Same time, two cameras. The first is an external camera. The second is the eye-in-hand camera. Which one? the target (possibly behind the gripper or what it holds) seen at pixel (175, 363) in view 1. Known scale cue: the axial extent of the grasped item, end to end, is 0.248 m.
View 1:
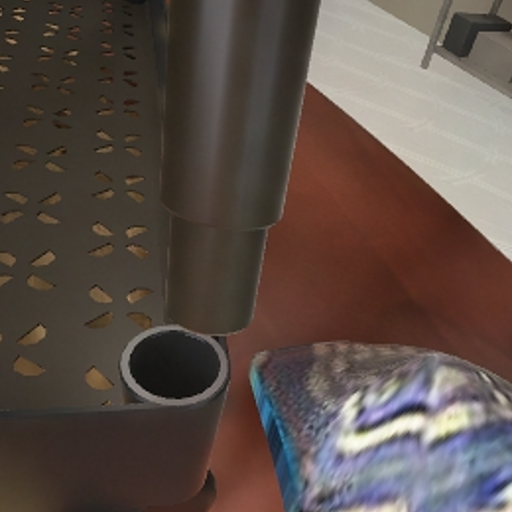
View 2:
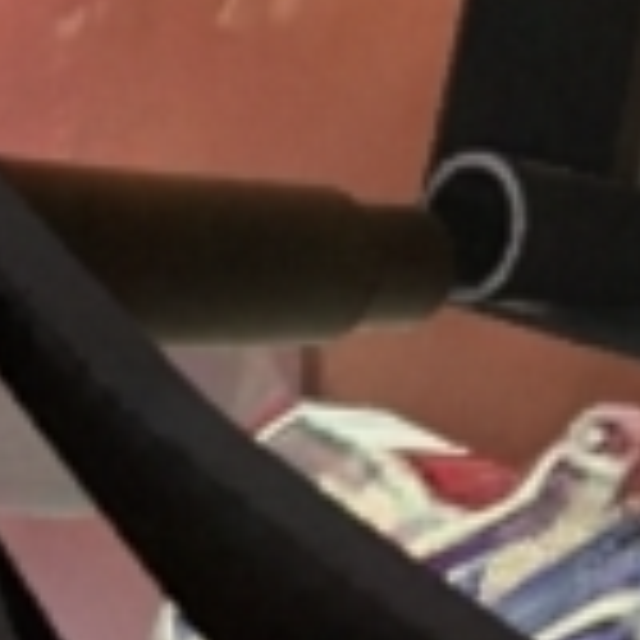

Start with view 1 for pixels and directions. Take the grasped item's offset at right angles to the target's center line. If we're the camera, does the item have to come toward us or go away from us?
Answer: toward us
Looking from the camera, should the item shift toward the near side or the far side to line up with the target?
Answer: Near side
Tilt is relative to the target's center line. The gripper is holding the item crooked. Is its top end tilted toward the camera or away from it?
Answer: away
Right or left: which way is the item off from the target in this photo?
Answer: It's off to the right.
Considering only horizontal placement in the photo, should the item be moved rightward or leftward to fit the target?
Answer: It should be moved leftward.
